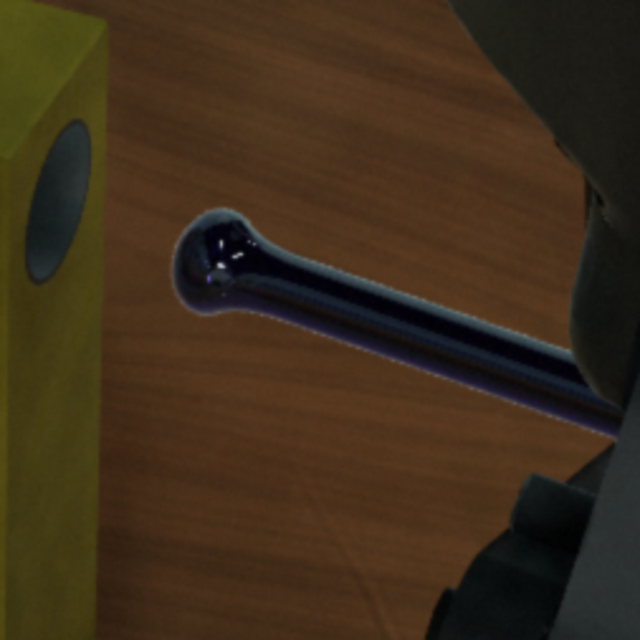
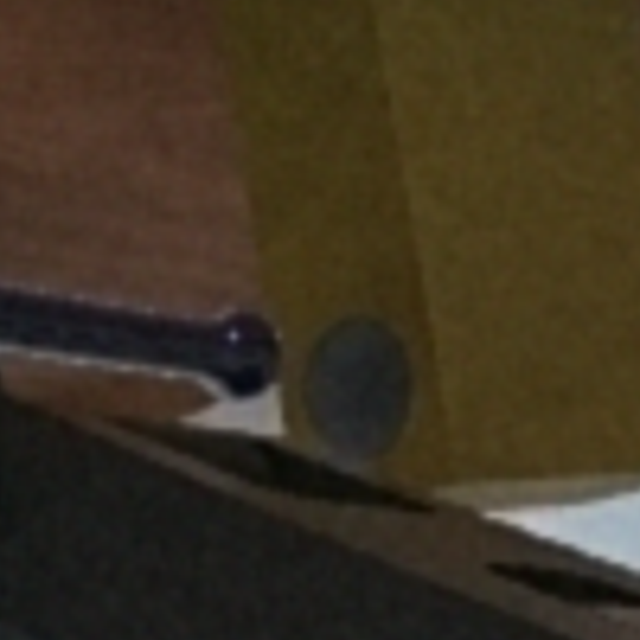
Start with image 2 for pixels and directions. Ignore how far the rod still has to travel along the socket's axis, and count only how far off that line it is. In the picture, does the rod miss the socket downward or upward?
It misses upward in the picture.
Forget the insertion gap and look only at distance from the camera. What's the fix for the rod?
Move it toward the camera.
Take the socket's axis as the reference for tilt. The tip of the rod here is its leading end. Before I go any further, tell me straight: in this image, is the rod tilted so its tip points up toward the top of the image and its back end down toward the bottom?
No
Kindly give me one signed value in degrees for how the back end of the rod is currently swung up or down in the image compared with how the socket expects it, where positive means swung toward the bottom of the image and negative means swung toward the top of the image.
-5°
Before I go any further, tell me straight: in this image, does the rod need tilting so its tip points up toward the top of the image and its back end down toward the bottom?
Yes
